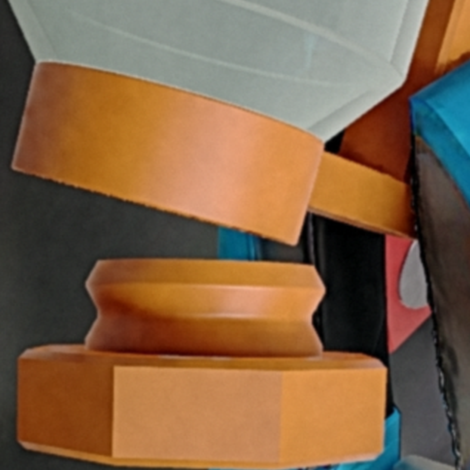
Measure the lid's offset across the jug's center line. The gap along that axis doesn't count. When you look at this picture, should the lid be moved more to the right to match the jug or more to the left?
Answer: left
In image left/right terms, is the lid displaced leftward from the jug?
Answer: No
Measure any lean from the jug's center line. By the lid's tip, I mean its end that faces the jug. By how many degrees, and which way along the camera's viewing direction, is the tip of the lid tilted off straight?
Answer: 4° away from the camera
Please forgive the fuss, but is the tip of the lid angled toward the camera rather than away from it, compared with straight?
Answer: No
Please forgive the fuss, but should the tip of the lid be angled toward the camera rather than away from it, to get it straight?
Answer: Yes
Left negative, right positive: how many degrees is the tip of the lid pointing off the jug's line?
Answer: -13°
